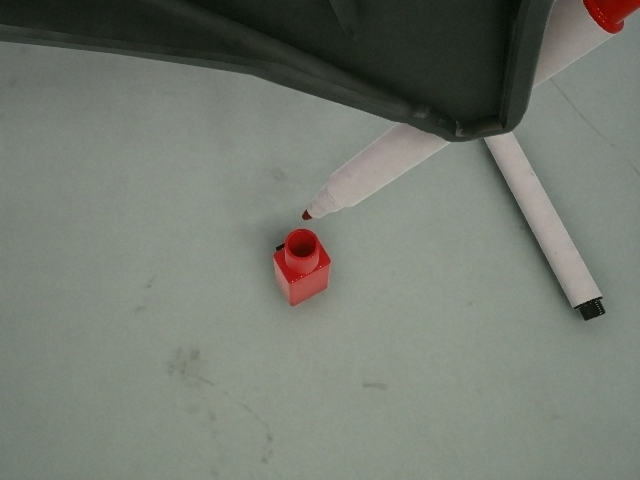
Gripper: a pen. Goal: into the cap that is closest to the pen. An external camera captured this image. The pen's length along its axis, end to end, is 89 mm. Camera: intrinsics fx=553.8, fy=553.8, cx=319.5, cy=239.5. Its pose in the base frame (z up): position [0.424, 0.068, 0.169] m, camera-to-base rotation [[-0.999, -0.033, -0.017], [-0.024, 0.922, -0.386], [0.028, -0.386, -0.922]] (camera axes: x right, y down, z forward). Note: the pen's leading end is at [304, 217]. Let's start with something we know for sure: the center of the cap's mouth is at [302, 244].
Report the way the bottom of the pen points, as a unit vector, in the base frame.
[0.50, 0.01, -0.86]
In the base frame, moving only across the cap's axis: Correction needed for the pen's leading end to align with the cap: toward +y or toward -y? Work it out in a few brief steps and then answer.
Move to the right ≈ -0.6 mm, along [-1.00, -0.04, 0.00]
Move further from the camera ≈ -6.1 mm, along [0.04, -1.00, 0.00]
y: -0.6 × -0.04 + -6.1 × -1.0 = 6.1 mm
Answer: +y
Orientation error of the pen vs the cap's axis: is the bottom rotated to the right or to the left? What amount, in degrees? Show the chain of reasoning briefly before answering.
Bottom at [304, 217]
50 mm back along its center line: [436, 123]
If it were straight, that would be at [305, 99]
The difference has a component of 135.2 px to the right
At about 5.37 px/mm, that's 135.2 / 5.37 = 25.2 mm
Its top leans asin(25.2 / 50) = 30° that way, so its bottom points to the left
Answer: 30 degrees left
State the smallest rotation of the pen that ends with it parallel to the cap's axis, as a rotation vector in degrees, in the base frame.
[-1, 30, 0]
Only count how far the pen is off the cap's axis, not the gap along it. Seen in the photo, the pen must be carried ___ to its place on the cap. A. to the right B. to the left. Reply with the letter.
B
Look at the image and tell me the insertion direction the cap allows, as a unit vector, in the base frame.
[0.00, 0.00, -1.00]
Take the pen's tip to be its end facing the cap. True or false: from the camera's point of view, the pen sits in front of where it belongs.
False
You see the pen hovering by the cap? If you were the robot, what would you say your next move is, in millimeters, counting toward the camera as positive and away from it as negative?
+6.1 mm
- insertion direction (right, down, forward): [-0.03, 0.39, 0.92]
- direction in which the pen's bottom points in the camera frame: [-0.53, 0.33, 0.78]
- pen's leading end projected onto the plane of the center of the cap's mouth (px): [304, 223]
